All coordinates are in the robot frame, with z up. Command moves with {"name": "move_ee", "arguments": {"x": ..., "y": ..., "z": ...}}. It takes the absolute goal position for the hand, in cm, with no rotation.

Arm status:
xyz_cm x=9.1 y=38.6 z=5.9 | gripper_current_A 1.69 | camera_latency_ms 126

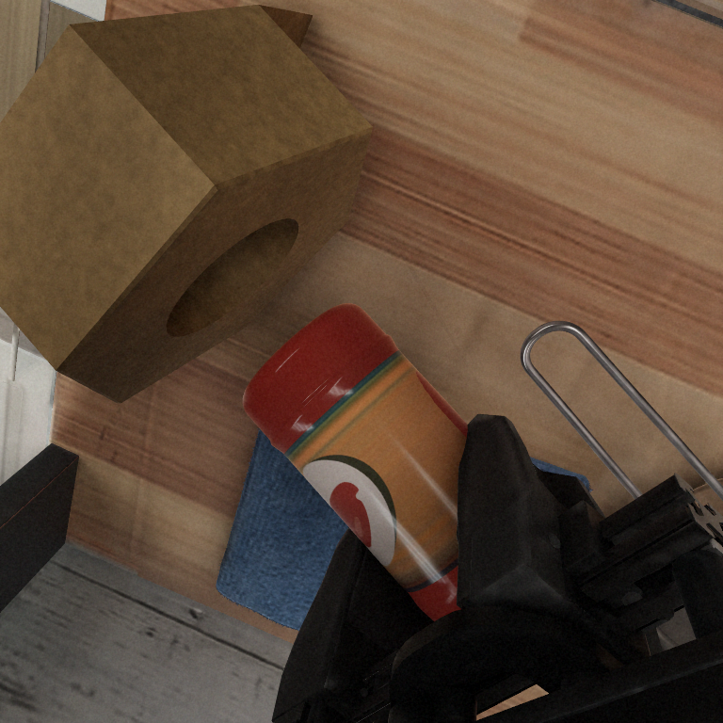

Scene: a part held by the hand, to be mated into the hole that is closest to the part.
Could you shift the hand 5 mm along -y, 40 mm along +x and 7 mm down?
{"name": "move_ee", "arguments": {"x": 13.1, "y": 38.1, "z": 5.2}}
